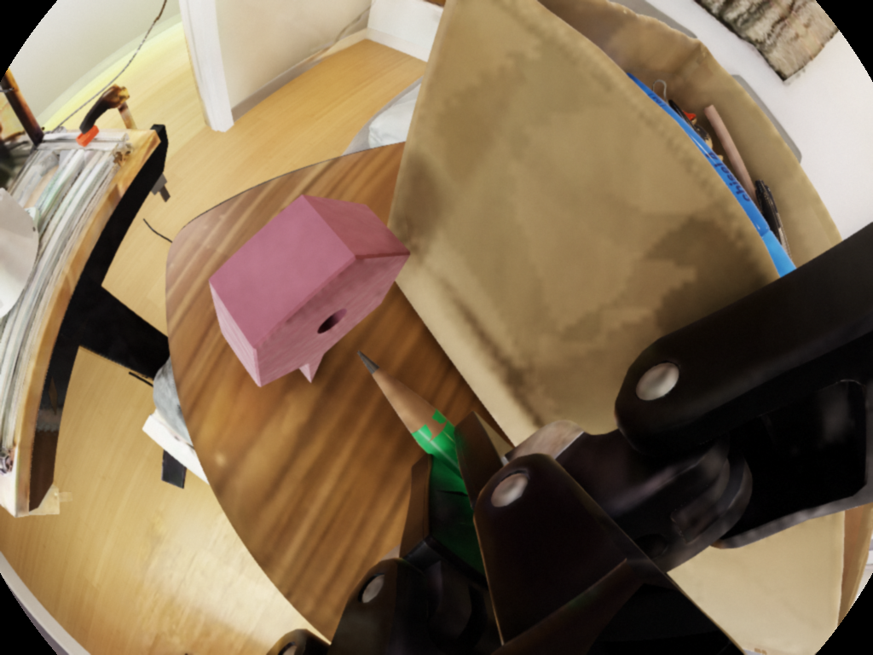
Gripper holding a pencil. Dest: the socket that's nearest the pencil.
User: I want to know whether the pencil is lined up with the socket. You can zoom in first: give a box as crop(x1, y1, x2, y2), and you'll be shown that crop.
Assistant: crop(260, 290, 430, 460)
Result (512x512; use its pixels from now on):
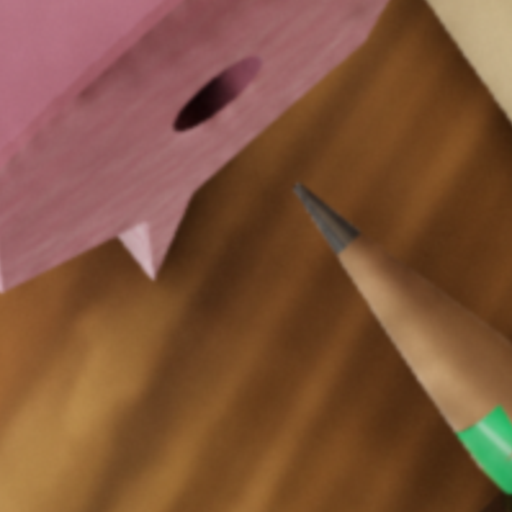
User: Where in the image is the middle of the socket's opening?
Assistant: (218, 94)
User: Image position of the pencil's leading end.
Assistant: (295, 184)
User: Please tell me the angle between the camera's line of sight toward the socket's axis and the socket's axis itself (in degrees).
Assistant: 74.8°
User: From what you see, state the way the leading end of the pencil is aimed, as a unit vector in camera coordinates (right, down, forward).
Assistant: [-0.68, -0.73, -0.02]
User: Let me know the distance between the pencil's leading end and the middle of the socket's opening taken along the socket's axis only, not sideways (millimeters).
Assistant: 8.6 mm
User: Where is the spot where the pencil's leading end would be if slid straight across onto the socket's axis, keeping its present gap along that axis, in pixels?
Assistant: (291, 182)
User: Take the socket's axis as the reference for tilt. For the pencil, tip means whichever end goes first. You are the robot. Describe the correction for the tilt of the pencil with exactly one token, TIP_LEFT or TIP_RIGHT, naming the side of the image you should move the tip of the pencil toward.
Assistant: TIP_RIGHT
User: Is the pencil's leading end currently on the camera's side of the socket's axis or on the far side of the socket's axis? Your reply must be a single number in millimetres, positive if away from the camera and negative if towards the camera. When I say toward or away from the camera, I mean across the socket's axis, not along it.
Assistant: 1.9
